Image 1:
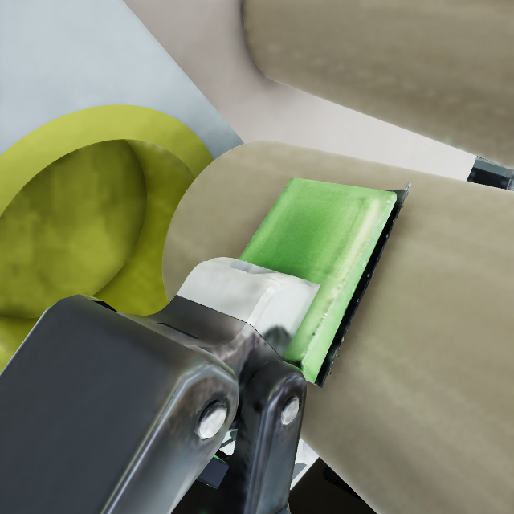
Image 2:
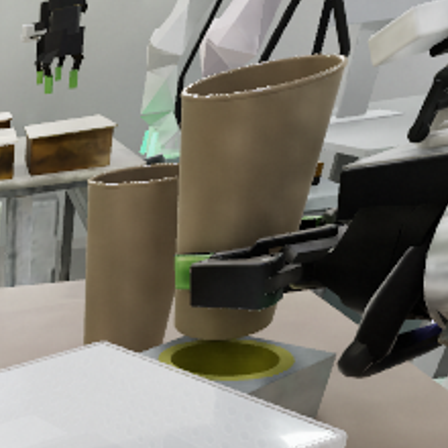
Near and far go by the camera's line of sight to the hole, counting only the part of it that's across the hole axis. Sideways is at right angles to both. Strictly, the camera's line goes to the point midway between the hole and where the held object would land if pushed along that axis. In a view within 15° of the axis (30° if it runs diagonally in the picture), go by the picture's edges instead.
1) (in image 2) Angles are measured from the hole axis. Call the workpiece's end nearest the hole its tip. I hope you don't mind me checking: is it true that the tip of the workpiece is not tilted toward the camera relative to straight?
Yes
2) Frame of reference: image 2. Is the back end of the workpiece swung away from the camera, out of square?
No
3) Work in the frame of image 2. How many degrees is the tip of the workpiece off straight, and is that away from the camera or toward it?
5.8°, away from the camera
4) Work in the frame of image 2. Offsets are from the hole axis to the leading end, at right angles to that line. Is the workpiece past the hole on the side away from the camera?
Yes
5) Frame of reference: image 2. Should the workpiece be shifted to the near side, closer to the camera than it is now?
Yes
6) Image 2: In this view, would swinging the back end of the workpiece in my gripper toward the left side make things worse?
Yes
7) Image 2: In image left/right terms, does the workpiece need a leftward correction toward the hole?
No
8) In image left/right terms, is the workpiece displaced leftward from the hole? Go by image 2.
Yes
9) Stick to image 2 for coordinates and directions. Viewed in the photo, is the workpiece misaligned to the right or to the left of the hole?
Left
